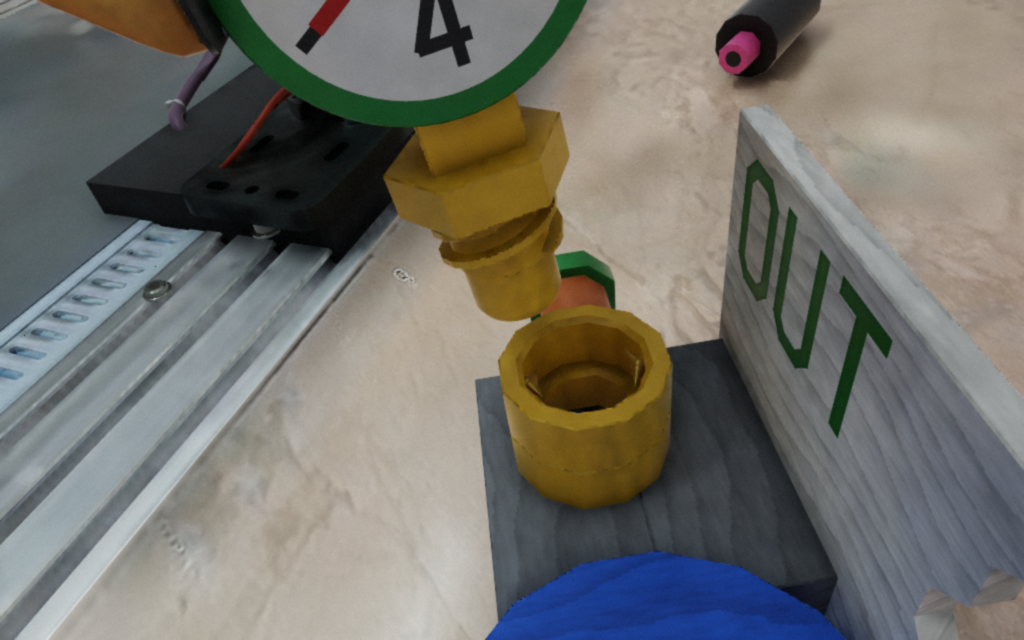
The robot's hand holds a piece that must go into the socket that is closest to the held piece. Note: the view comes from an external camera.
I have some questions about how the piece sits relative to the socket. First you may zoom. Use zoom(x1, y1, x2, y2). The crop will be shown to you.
zoom(230, 0, 790, 560)
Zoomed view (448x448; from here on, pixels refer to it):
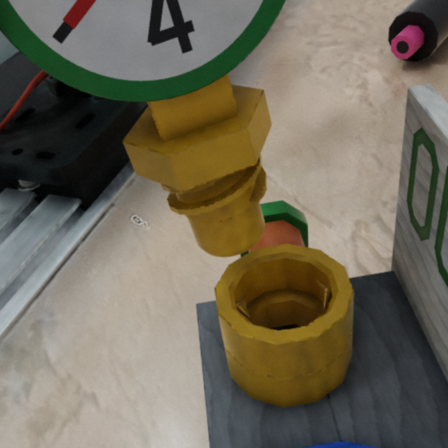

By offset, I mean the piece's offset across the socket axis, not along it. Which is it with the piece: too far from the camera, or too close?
Too far from the camera, 6.8 mm.

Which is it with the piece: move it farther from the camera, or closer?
Move it closer to the camera, 6.8 mm.

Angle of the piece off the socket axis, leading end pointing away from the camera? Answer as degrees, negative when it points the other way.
-3

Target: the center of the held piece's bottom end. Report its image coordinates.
(232, 237)

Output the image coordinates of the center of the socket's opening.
(282, 288)

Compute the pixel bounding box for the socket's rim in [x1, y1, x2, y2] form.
[231, 254, 334, 328]

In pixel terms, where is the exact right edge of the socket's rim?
(333, 282)

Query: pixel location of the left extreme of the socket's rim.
(231, 294)

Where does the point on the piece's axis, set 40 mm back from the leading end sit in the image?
(174, 56)

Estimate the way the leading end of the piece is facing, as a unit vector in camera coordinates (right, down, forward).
[0.25, 0.75, 0.61]

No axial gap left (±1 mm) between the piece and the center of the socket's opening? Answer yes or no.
No
